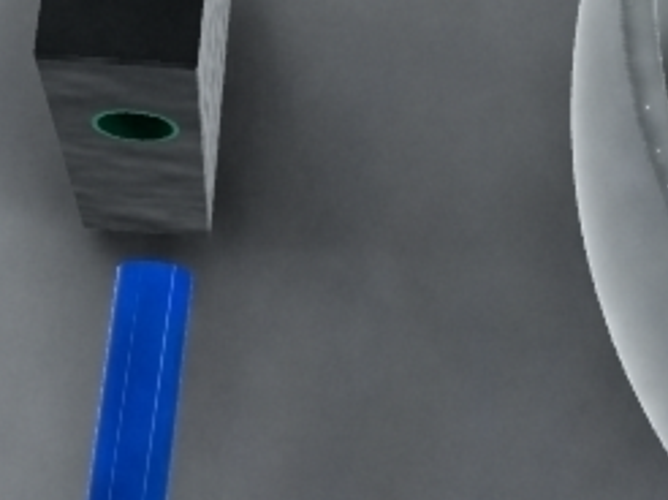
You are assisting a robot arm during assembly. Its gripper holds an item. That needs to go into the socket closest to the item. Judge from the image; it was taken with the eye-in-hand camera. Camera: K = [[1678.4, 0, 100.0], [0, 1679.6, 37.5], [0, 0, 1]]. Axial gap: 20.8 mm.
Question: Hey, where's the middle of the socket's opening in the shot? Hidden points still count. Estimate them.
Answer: [135, 126]

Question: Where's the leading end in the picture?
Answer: [155, 272]

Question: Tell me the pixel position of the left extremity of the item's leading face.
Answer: [118, 267]

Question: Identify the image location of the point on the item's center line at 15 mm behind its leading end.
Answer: [139, 411]

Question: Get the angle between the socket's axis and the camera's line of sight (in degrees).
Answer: 69

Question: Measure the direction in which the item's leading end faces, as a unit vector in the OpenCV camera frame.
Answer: [0.13, -0.91, 0.40]

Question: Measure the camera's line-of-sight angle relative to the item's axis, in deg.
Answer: 74

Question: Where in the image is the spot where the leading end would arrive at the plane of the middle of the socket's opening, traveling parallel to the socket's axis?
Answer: [173, 93]

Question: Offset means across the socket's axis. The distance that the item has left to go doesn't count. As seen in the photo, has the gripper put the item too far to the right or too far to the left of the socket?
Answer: It has put it too far to the right.

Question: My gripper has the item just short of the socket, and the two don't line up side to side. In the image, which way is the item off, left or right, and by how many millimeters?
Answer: Right, 4 mm

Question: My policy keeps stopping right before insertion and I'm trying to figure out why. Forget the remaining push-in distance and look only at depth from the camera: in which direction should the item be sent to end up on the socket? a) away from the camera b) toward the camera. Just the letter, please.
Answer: a

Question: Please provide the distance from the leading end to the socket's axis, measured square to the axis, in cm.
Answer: 1.2
